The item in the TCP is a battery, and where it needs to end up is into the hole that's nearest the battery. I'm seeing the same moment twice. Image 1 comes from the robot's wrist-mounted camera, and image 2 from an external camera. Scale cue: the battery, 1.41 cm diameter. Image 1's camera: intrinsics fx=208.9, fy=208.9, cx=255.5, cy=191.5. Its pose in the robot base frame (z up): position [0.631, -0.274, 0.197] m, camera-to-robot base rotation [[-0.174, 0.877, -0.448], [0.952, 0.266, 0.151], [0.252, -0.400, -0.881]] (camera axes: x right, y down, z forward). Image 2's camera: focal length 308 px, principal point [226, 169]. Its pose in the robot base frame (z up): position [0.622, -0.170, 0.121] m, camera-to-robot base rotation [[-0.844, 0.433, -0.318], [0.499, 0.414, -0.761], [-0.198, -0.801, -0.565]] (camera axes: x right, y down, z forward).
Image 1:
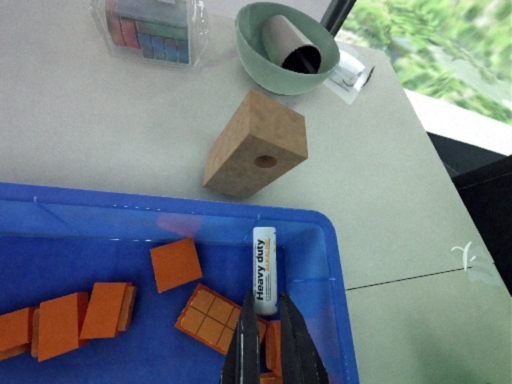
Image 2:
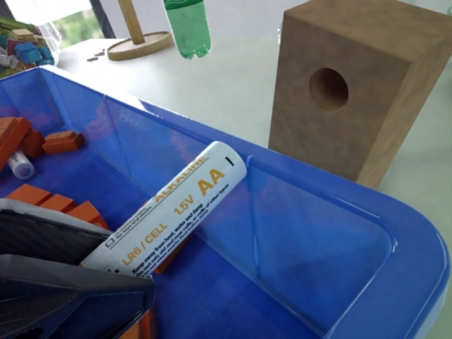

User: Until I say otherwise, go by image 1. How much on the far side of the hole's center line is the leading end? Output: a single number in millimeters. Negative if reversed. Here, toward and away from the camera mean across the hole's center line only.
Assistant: 2.1
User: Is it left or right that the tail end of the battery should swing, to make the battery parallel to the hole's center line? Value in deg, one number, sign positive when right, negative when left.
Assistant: -1
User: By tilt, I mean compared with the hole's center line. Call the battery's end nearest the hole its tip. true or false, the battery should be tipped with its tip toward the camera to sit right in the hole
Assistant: false
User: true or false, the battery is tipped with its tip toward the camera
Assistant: true
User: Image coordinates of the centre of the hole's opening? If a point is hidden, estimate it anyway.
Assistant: [265, 162]
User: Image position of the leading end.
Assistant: [264, 227]
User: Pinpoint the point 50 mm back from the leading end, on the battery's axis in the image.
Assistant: [265, 313]
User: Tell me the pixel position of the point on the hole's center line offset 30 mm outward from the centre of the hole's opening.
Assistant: [265, 199]
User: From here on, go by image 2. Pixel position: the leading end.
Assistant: [230, 158]
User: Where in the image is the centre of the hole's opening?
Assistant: [327, 90]
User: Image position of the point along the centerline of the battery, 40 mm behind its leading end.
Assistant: [126, 258]
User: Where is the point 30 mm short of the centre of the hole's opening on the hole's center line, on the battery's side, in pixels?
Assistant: [270, 125]
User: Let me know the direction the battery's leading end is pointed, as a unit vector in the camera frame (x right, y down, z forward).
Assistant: [0.66, -0.65, 0.38]
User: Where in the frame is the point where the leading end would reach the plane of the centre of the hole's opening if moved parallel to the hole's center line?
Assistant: [328, 96]
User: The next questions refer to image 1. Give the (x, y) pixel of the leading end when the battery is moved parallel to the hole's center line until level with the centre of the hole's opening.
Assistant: [265, 163]
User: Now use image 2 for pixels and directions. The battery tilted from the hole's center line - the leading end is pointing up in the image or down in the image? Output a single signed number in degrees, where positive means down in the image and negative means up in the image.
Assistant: -11
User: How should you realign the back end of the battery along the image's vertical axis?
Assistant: Tilt it up
